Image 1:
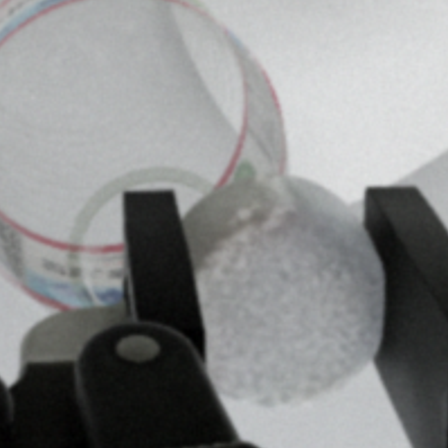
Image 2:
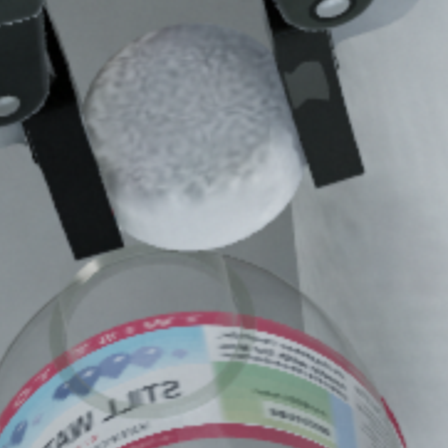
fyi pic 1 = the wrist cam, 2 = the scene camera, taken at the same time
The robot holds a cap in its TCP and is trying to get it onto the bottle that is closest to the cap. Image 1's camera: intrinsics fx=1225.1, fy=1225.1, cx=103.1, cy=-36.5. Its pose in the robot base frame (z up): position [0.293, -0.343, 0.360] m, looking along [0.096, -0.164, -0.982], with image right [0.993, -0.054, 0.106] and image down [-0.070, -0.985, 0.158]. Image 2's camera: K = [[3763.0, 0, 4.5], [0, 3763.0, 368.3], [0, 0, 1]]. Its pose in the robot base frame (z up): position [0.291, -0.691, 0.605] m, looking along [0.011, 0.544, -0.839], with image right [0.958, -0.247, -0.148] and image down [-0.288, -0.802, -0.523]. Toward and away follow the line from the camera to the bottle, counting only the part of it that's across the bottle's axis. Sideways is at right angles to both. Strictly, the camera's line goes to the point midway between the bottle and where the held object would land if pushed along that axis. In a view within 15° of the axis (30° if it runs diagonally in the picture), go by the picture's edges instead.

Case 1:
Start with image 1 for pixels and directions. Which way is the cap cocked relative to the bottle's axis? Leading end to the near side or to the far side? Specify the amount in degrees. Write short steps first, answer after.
If it were straight, the cap would be seen about 27° from end-on
It's seen about 28° from end-on
Its rear end leans 28 - 27 = 1° to the far side, so its leading end points to the near side
So: near side, 1 degree

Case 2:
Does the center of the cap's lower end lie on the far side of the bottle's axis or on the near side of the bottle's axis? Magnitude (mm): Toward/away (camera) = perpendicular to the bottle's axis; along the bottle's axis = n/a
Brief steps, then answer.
Image 1: leading end at (267, 272), bottle at (168, 283)
Image 2: leading end at (199, 156), bottle at (142, 285)
Let g be the gap along the axis, d the offset away from image 1's camera, and s the offset to the right in image 1
s ≈ 13.0 mm
In image 1 it looks 3.3 mm out along the axis: 0.43 g + 0.9 d - 0.07 s = 3.3
In image 2 it looks 14.7 mm out along the axis: 0.55 g - 0.74 d + 0.38 s = 14.7
Solving: g = 14.6 mm, d = -2.3 mm
So: near side, 2.3 mm

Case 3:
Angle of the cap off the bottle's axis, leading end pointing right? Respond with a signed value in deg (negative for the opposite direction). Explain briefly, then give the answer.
Leading end at (267, 272)
10 mm back along its center line: (280, 308)
If it were straight, that would be at (286, 304)
The difference has a component of 6.6 px left
At about 7.96 px/mm, that's 6.6 / 7.96 = 0.8 mm
Its rear end leans asin(0.8 / 10) = 5° that way, so its leading end points right
So: 5

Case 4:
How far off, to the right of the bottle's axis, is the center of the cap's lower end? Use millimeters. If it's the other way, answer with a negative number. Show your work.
Leading end at (267, 272), bottle at (168, 283)
Gap along the axis ≈ 14.6 mm
Pushed straight on, it lands at (243, 231)
Its miss has a component of 89.9 px right
Scale that way ≈ 6.89 px/mm
Offset = 89.9 / 6.89 = 13.0 mm
So: 13.0

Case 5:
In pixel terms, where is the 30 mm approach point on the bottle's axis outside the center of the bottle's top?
(207, 386)

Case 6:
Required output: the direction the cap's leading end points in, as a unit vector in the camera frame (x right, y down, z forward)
[-0.04, -0.21, 0.98]

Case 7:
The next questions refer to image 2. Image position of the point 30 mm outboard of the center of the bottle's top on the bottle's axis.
(114, 154)

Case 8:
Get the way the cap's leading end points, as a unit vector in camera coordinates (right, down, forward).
[0.20, 0.46, 0.87]

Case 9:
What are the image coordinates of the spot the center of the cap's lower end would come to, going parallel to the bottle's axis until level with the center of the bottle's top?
(210, 219)

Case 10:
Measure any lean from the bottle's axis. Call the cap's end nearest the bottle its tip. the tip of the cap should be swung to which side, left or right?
left
